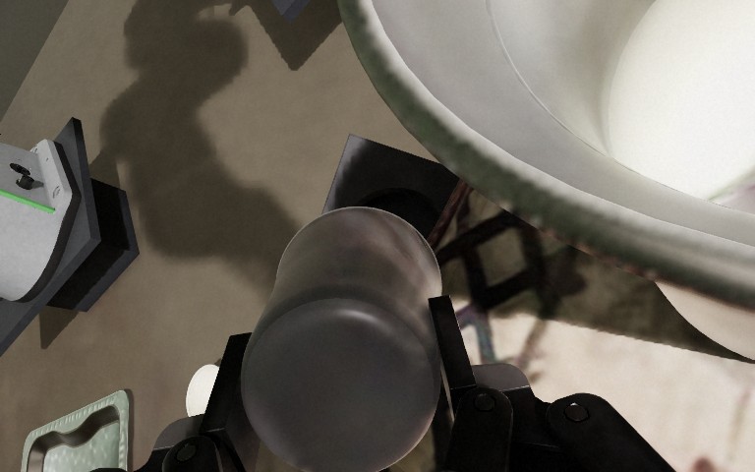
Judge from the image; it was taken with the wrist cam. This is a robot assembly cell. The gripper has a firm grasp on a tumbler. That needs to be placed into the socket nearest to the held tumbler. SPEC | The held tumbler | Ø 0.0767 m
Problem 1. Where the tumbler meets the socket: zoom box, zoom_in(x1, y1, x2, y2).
zoom_in(160, 40, 530, 410)
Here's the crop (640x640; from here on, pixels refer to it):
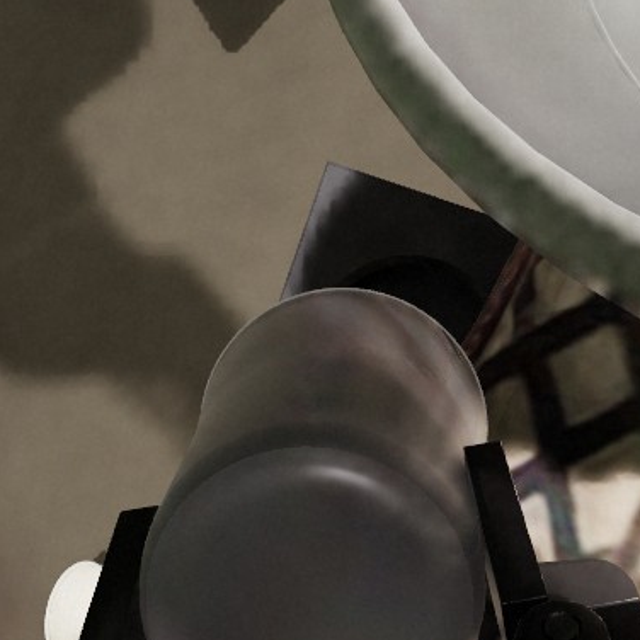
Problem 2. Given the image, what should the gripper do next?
Tilt the tumbler's tail end 9.7° toward the top of the picture, pivoting on its leading end. Shift the tumbler 16.3 mm to the right and 22.1 mm toward the top of the picture. Then slide it straight in.
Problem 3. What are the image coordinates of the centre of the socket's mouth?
x=408, y=353
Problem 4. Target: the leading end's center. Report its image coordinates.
x=343, y=430
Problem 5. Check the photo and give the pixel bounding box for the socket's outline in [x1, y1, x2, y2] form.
[309, 254, 507, 452]
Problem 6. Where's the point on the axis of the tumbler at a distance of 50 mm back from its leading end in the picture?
x=332, y=487
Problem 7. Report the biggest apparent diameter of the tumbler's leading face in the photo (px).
287 px
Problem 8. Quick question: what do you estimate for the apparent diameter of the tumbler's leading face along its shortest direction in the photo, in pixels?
278 px
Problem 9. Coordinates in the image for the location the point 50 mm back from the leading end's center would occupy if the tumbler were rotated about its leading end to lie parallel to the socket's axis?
x=324, y=448
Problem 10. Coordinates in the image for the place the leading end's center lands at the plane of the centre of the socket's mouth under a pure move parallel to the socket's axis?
x=366, y=409
